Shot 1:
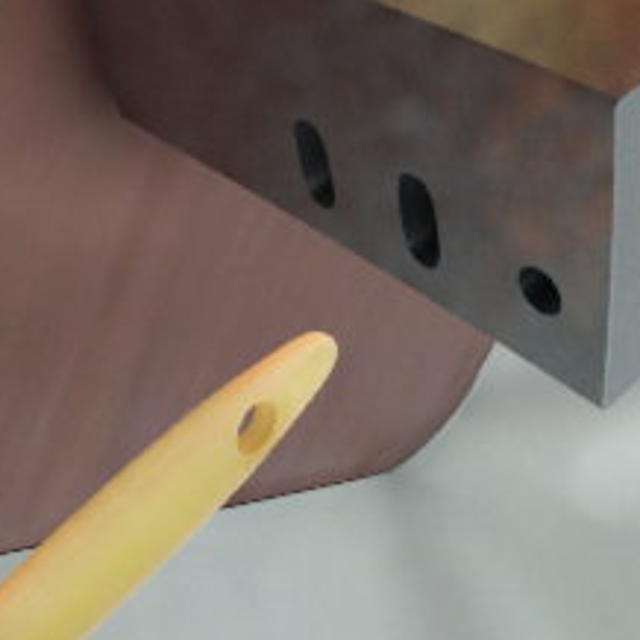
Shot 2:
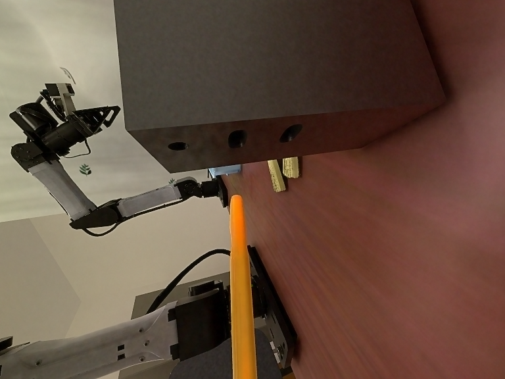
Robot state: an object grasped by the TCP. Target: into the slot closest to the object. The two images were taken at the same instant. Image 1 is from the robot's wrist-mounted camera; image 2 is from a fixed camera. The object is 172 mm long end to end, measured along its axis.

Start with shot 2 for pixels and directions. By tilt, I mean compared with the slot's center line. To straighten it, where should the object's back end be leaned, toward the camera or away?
It should be leaned away from the camera.
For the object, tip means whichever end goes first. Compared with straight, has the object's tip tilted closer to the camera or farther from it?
Farther from the camera.
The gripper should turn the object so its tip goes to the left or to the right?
So the tip goes to the left.
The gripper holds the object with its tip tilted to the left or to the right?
The tip is tilted to the right.
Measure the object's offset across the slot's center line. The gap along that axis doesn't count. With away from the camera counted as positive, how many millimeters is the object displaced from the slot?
-5 mm
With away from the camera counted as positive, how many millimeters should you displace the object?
5 mm
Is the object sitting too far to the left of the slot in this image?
Yes
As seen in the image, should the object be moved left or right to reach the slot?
Right
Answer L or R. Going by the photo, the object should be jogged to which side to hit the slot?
R
